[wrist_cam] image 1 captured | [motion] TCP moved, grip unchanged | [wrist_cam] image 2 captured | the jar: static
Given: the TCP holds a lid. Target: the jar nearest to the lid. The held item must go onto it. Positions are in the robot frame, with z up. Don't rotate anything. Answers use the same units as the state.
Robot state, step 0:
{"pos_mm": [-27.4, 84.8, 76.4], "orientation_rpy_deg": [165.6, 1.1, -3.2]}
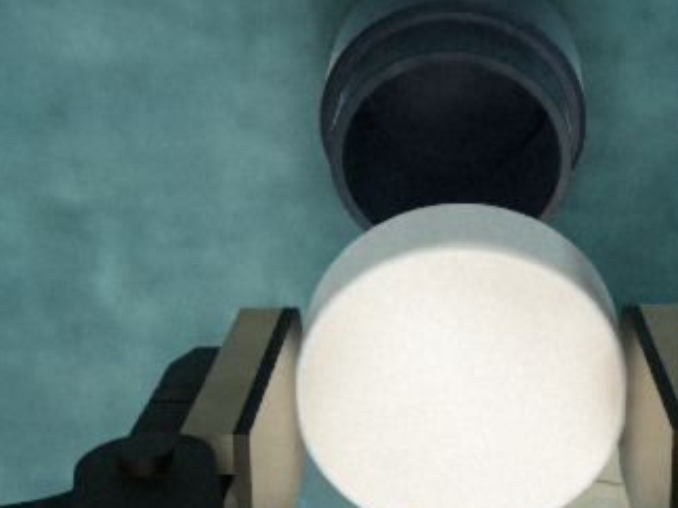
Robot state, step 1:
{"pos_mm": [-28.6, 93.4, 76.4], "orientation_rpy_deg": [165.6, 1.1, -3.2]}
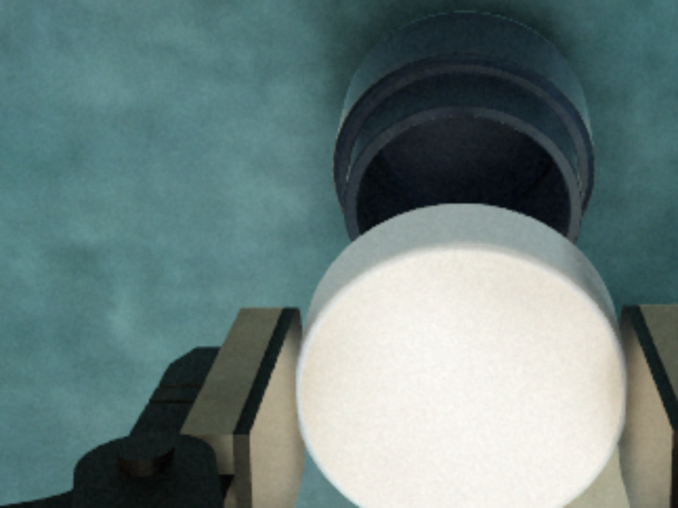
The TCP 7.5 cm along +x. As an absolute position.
[46.4, 93.4, 76.4]
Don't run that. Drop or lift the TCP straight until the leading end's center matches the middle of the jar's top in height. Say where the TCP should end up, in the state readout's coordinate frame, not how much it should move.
[-28.6, 93.4, 42.9]
